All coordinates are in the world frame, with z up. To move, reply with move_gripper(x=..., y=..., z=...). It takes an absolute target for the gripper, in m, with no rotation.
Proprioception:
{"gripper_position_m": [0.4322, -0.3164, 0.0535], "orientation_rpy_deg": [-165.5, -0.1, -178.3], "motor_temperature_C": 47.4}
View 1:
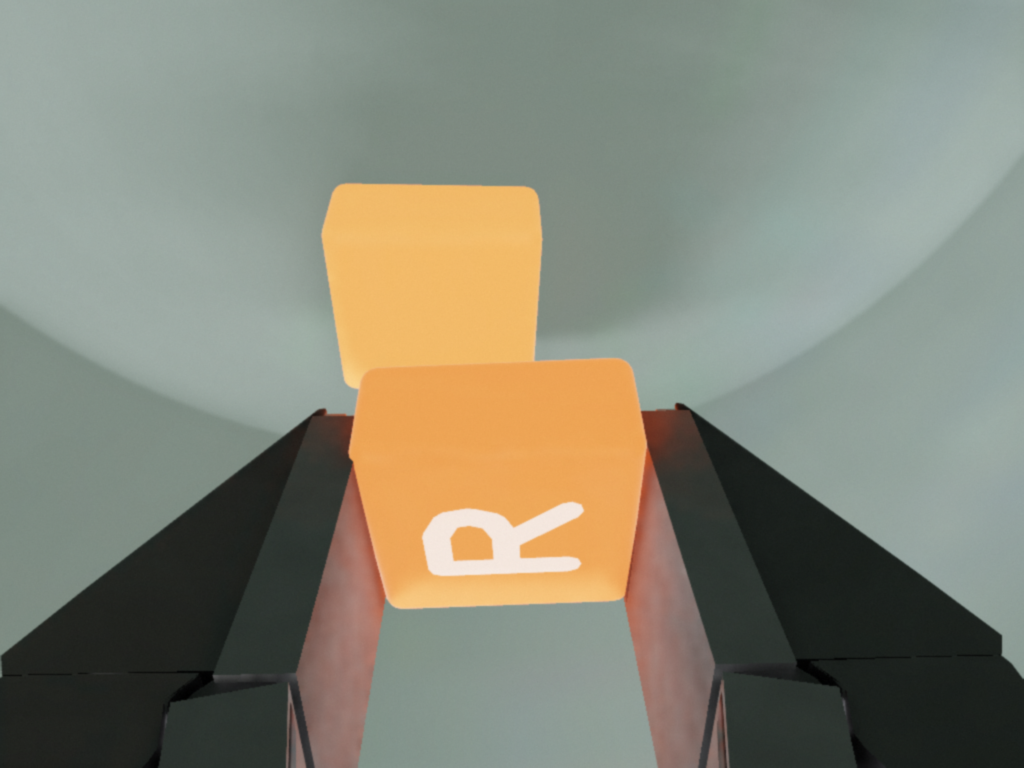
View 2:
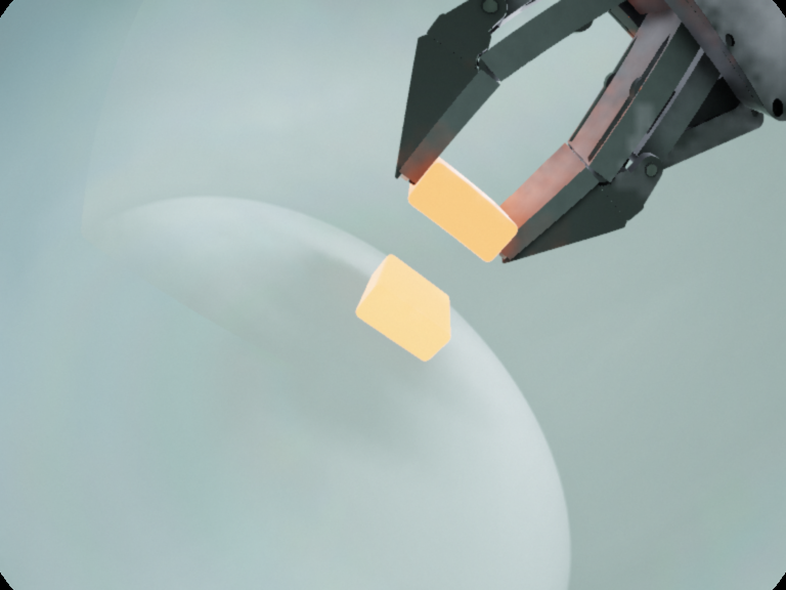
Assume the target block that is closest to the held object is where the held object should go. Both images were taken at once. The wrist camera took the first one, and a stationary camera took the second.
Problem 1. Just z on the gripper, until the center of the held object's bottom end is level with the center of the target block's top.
move_gripper(x=0.4322, y=-0.3164, z=0.0276)

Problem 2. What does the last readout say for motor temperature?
47.4 C
